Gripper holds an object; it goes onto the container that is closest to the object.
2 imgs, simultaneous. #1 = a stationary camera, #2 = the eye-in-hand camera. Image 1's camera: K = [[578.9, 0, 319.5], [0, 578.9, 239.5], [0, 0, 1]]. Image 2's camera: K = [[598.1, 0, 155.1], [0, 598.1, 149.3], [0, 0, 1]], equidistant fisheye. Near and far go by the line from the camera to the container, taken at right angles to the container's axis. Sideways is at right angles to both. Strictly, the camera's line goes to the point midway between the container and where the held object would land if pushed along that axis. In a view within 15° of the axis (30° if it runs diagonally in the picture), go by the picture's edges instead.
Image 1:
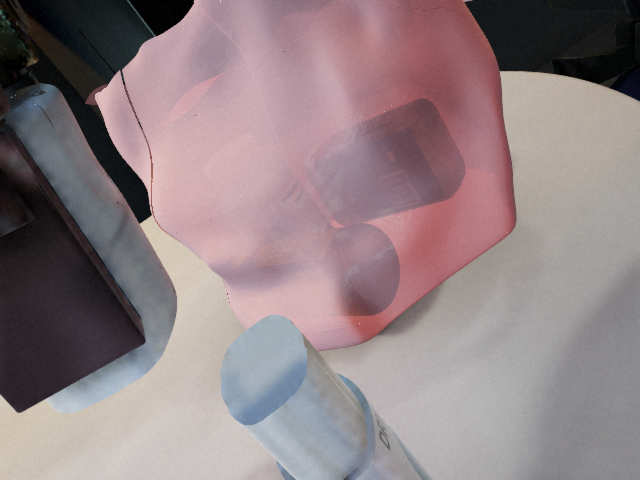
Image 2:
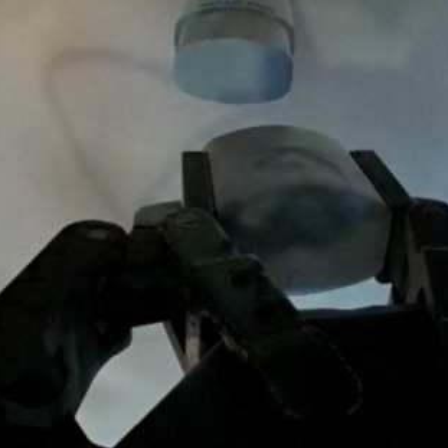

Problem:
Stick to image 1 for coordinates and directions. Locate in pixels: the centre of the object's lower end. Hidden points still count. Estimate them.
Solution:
[109, 326]
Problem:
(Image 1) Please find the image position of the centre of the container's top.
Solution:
[260, 363]
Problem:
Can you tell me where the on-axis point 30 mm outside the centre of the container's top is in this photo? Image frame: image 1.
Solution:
[181, 276]
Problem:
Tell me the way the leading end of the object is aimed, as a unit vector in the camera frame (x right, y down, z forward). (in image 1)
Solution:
[0.35, 0.81, 0.47]
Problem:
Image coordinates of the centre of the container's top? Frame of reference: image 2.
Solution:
[233, 72]
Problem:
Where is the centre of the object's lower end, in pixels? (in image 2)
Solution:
[274, 171]
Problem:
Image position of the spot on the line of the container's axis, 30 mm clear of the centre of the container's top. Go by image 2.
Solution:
[230, 116]
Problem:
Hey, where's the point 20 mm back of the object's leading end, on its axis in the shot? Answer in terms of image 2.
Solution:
[285, 200]
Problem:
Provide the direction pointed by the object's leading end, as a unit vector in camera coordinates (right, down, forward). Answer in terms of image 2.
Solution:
[0.03, -0.36, 0.93]
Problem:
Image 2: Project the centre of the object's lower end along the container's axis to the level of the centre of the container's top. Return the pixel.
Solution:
[271, 112]
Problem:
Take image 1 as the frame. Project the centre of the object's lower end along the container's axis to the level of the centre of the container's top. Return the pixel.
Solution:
[221, 434]
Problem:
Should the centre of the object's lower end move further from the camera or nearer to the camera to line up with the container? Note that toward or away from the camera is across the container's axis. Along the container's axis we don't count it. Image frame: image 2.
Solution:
Nearer
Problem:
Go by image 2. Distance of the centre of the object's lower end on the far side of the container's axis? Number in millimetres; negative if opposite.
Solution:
15.4
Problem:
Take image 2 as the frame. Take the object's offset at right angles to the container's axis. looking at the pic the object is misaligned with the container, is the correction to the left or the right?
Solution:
to the left
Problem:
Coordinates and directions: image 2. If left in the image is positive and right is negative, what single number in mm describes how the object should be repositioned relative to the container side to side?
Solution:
+13.3 mm
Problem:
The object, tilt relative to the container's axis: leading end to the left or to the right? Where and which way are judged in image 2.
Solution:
Left
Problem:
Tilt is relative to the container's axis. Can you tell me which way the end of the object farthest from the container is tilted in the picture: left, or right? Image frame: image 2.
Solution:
Right
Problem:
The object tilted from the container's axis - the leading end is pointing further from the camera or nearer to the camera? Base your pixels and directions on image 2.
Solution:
Further
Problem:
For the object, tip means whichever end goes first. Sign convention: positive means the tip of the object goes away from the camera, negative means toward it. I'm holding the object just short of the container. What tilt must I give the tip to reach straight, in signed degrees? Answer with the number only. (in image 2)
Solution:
-12
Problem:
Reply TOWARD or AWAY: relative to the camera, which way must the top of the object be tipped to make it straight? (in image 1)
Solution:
AWAY
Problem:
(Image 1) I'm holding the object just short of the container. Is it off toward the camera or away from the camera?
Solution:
It's off toward the camera.
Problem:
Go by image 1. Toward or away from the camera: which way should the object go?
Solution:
Away from the camera
